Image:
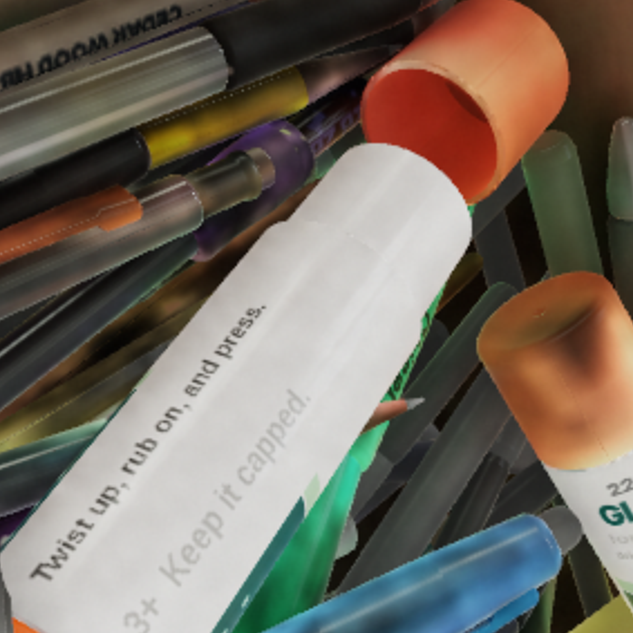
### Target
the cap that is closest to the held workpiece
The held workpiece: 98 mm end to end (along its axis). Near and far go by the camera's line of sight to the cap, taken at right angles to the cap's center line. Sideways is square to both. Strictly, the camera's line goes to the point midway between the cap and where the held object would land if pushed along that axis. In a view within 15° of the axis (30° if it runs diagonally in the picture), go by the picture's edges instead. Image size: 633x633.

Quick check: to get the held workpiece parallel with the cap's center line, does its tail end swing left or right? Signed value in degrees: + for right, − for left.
-5
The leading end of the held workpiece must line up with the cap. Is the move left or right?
Left
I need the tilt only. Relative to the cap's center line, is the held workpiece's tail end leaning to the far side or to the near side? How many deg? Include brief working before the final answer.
Leading end at [400, 207]
50 mm back along its center line: [214, 460]
If it were straight, that would be at [188, 431]
The difference has a component of 4.8 px to the far side
At about 3.43 px/mm, that's 4.8 / 3.43 = 1.4 mm
Its tail end leans asin(1.4 / 50) = 2° that way, so its leading end points to the near side
Final answer: Far side, 2°
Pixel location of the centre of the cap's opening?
[429, 137]
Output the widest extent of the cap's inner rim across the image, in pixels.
152 px
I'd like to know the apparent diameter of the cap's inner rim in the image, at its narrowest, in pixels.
110 px
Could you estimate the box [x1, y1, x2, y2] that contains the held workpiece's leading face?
[332, 143, 471, 266]
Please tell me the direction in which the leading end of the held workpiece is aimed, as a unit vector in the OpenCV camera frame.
[0.49, -0.68, 0.54]
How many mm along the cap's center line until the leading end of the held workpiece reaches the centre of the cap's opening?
14.9 mm
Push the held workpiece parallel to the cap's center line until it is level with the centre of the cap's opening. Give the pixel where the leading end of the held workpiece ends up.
[448, 156]
